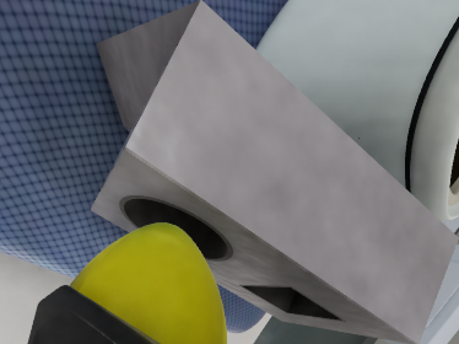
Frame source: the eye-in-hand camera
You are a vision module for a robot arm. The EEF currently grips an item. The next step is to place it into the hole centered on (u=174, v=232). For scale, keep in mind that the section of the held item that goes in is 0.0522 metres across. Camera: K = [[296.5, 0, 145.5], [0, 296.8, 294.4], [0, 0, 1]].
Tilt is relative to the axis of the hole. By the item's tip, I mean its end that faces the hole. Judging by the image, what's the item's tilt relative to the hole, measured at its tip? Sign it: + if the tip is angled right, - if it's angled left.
-9.2°
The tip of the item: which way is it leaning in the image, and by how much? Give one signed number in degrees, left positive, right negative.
9.2°
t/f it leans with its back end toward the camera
true
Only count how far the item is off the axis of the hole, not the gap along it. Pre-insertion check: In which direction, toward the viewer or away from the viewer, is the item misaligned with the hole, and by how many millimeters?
Toward the viewer, 33 mm
